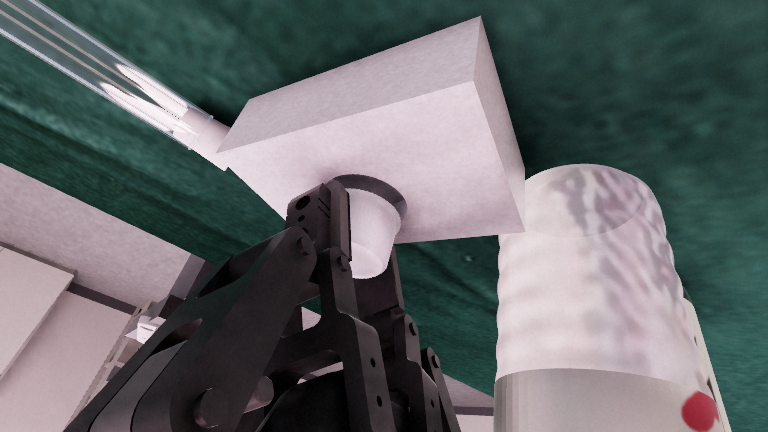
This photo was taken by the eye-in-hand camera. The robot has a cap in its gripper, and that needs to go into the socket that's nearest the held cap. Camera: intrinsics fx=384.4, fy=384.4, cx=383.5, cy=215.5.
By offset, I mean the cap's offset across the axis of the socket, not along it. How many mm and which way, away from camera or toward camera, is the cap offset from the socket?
5.7 mm away from the camera.
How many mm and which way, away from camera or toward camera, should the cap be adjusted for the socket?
5.7 mm toward the camera.
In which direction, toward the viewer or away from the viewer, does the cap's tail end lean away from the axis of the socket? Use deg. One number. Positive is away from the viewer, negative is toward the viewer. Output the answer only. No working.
-1
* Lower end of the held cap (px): (360, 215)
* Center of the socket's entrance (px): (364, 203)
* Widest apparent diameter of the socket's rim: 87 px
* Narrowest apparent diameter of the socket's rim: 50 px
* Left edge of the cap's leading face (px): (321, 203)
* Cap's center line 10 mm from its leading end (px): (354, 234)
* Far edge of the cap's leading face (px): (354, 236)
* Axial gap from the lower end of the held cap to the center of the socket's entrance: 2.6 mm
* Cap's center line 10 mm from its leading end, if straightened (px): (354, 235)
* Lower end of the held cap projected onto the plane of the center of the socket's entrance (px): (362, 210)
